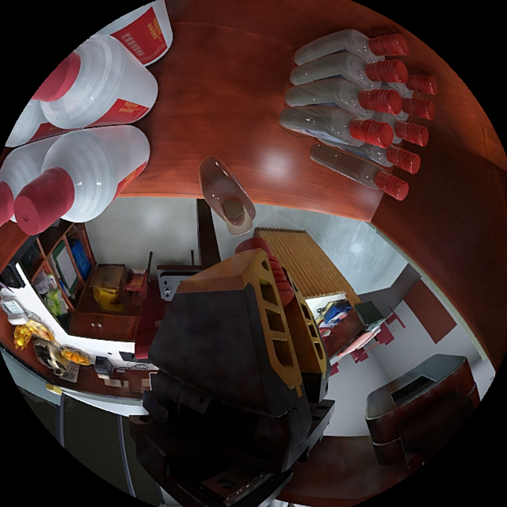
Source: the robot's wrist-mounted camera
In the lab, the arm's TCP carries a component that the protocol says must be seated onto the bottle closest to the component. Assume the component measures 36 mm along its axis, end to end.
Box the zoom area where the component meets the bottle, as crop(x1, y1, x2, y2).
crop(220, 190, 320, 290)
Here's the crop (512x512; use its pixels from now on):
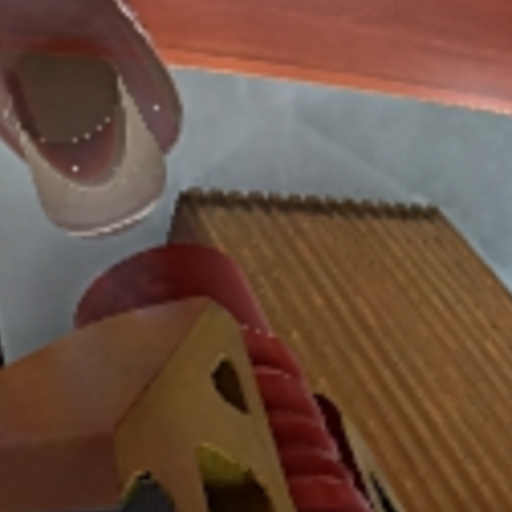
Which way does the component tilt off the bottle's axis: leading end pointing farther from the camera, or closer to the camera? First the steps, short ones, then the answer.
If it were straight, the component would be seen about 41° from end-on
It's seen about 49° from end-on
Its tail end leans 49 - 41 = 8° farther from the camera, so its leading end points closer to the camera
=> closer
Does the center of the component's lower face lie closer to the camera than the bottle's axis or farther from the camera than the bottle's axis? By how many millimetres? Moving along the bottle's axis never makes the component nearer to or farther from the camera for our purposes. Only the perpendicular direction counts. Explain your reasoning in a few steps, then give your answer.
Leading end at (159, 308), bottle at (103, 183)
Gap along the axis ≈ 29.6 mm
Pushed straight on, it lands at (104, 180)
Its miss has a component of 2.1 px closer to the camera
Scale that way ≈ 6.04 px/mm
Offset = 2.1 / 6.04 = 0.3 mm
=> closer, 0.3 mm
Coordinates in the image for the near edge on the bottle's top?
(80, 130)
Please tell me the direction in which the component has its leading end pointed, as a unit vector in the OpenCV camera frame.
[-0.29, -0.71, 0.64]
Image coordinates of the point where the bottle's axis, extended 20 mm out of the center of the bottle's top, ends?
(137, 264)
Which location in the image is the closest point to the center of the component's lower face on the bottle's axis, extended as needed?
(157, 311)
